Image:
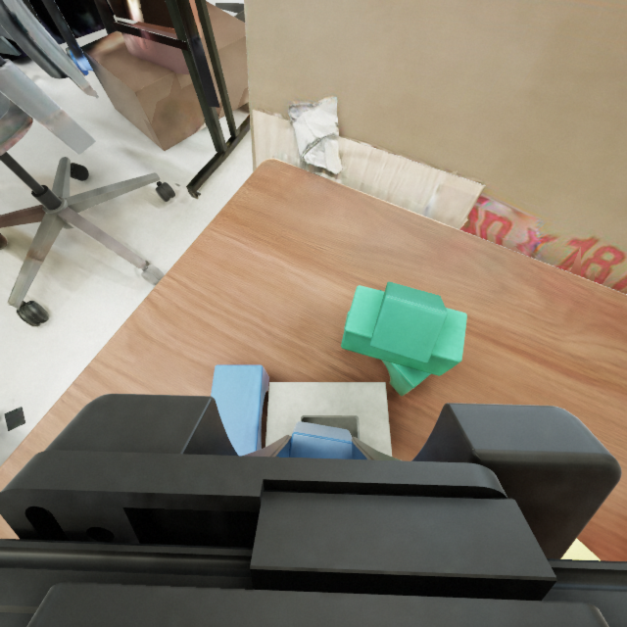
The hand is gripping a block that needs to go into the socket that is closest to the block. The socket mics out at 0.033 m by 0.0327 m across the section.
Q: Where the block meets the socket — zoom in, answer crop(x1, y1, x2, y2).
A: crop(230, 370, 390, 530)
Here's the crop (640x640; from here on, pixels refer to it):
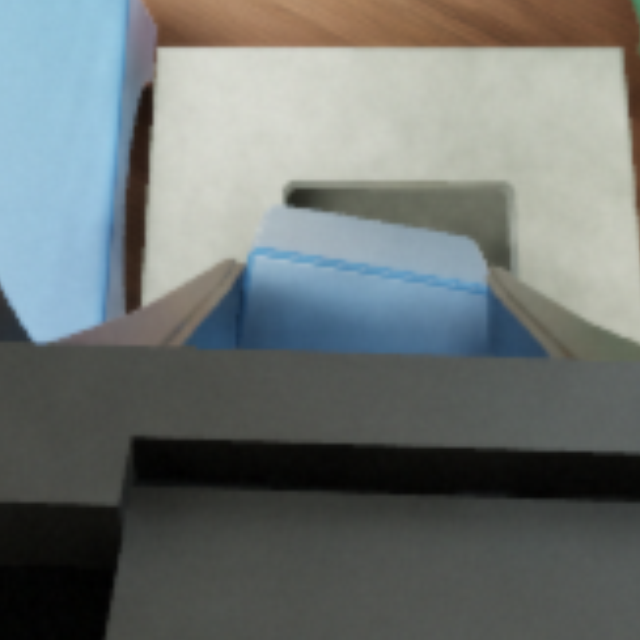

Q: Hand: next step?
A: Swing the block's back end 15° toward the top of the picture, pivoting on its leading end. Roll it 9° anticlockwise, as seen from its back end. Move the block 6 mm to the right and 3 mm toward the top of the picture. Then push it straight in.

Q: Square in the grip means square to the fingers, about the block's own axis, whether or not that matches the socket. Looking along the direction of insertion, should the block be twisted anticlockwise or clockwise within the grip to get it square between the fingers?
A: anticlockwise
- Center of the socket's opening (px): [400, 305]
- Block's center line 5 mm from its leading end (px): [355, 340]
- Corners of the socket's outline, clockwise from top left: [282, 180], [515, 181], [528, 441], [277, 439]
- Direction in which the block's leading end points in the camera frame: [0.02, 0.16, 0.99]

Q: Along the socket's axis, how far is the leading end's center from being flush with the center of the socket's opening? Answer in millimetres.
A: Hard to tell from nearly end-on: about 0 to 9 mm. A look from the side would help.
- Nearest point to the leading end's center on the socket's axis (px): [402, 304]
